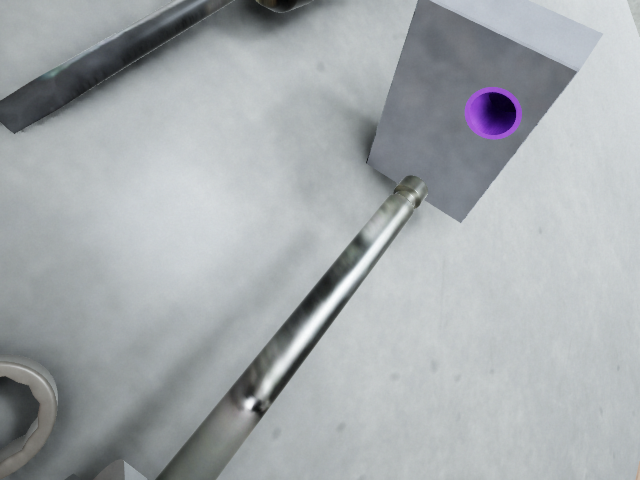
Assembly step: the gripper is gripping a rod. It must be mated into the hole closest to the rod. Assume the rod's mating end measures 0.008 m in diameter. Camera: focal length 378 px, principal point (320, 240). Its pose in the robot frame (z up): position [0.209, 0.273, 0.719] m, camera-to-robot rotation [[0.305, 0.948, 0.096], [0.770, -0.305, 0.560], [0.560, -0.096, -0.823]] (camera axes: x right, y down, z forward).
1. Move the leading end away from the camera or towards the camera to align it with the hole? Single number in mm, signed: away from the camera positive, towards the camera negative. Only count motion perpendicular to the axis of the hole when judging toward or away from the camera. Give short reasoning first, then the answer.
Leading end at (414, 186), hole at (492, 114)
Gap along the axis ≈ 19.2 mm
Pushed straight in, it lands at (446, 150)
Its miss has a component of 55.8 px away from the camera
Scale that way ≈ 3.24 px/mm
Offset = 55.8 / 3.24 = 17.2 mm
Answer: -17.2
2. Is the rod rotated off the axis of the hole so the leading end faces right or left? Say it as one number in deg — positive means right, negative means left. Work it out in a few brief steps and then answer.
Leading end at (414, 186)
50 mm back along its center line: (304, 328)
If it were straight, that would be at (298, 323)
The difference has a component of 7.5 px right
At about 4.86 px/mm, that's 7.5 / 4.86 = 1.5 mm
Its rear end leans asin(1.5 / 50) = 2° that way, so its leading end points left
Answer: -2
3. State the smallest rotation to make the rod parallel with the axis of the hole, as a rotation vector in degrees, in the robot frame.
[1, 0, -2]
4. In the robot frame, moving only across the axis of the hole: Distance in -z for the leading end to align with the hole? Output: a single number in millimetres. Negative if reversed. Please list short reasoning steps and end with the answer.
Move right ≈ 3.3 mm, along [0.82, 0.33, 0.46]
Move away from the camera ≈ -17.2 mm, along [0.43, 0.17, -0.89]
z: 3.3 × 0.46 + -17.2 × -0.89 = 16.8 mm
Answer: -16.8
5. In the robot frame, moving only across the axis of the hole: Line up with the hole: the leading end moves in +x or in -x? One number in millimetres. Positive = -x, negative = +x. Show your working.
Move right ≈ 3.3 mm, along [0.82, 0.33, 0.46]
Move away from the camera ≈ -17.2 mm, along [0.43, 0.17, -0.89]
x: 3.3 × 0.82 + -17.2 × 0.43 = -4.7 mm
Answer: 4.7
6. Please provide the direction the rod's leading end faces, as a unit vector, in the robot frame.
[-0.40, 0.92, -0.01]
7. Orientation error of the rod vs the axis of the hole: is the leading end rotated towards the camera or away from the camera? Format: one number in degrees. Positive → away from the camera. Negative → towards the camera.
0
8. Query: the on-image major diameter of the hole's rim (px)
47 px
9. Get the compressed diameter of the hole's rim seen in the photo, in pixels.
43 px
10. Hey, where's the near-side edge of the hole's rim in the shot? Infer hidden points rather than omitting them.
(507, 96)
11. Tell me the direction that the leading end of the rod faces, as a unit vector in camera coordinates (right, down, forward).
[0.58, -0.65, 0.49]
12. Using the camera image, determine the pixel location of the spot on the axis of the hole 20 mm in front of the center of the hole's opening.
(458, 155)
